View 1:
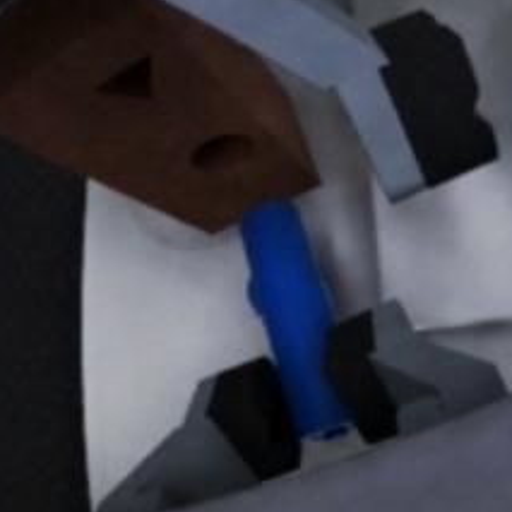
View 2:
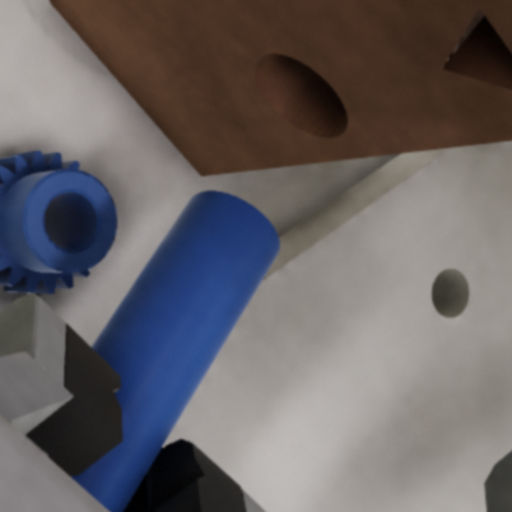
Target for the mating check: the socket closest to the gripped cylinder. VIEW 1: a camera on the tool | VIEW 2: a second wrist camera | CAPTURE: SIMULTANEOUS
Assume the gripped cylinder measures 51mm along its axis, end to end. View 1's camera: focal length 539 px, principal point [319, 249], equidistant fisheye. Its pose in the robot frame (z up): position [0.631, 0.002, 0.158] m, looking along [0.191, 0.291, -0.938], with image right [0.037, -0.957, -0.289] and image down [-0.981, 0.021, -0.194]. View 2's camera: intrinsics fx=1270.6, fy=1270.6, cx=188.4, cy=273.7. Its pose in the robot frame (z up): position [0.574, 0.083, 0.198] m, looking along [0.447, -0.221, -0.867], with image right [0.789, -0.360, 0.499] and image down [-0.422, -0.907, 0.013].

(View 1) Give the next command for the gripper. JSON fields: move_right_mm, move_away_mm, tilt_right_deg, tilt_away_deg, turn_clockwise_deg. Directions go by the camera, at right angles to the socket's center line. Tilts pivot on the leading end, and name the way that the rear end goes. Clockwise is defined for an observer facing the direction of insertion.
{"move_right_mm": -5.7, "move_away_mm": 0.2, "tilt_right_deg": 1, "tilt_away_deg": 11, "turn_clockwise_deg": 0}
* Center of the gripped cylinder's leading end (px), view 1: [269, 217]
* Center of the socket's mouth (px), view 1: [223, 152]
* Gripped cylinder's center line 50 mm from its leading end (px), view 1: [335, 432]
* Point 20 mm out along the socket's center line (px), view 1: [245, 226]
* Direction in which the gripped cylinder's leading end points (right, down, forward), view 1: [-0.29, -0.84, 0.46]
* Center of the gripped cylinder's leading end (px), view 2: [235, 223]
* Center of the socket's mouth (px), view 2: [299, 96]
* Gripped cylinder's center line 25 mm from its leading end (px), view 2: [147, 363]
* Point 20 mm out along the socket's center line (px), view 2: [215, 196]
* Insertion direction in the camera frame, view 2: [0.60, -0.73, 0.34]
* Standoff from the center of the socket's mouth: 19.7 mm
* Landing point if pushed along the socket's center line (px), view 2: [316, 126]
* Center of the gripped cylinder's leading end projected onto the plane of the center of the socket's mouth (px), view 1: [245, 145]

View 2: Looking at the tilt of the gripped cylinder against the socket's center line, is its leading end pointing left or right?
Left

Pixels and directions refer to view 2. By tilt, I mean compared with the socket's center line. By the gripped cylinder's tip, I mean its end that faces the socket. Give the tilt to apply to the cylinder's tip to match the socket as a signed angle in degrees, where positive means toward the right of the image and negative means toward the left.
+6°
